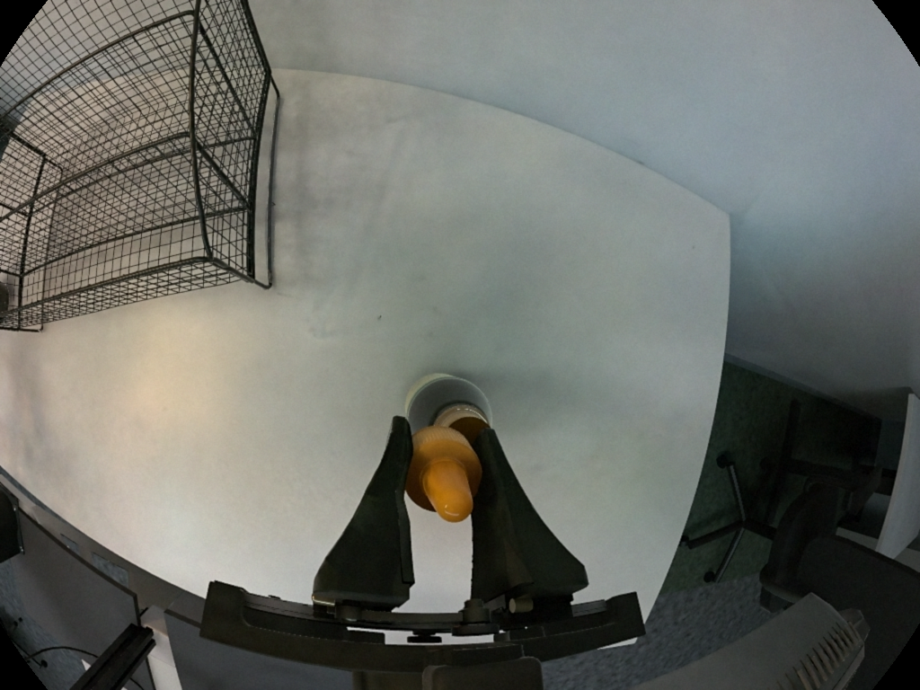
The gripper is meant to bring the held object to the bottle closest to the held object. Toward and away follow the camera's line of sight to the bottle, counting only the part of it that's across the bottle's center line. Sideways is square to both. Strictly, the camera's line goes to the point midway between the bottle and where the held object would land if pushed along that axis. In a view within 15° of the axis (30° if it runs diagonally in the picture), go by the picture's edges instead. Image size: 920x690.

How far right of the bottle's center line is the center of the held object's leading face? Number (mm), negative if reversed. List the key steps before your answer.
Leading end at (436, 460), bottle at (468, 442)
Gap along the axis ≈ 19.4 mm
Pushed straight on, it lands at (432, 449)
Its miss has a component of 35.2 px left
Scale that way ≈ 2.13 px/mm
Offset = 35.2 / 2.13 = 16.5 mm
=> -16.5
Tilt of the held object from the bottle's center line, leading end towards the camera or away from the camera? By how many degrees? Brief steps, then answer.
If it were straight, the held object would be seen about 16° from end-on
It's seen about 22° from end-on
Its back end leans 22 - 16 = 6° away from the camera, so its leading end points towards the camera
=> towards, 6°
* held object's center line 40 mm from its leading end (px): (453, 503)
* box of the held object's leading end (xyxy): [399, 425, 472, 493]
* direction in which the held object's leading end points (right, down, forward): [-0.20, -0.04, 0.98]
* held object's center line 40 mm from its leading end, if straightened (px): (448, 493)
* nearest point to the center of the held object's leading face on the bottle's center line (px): (477, 452)
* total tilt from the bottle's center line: 5°
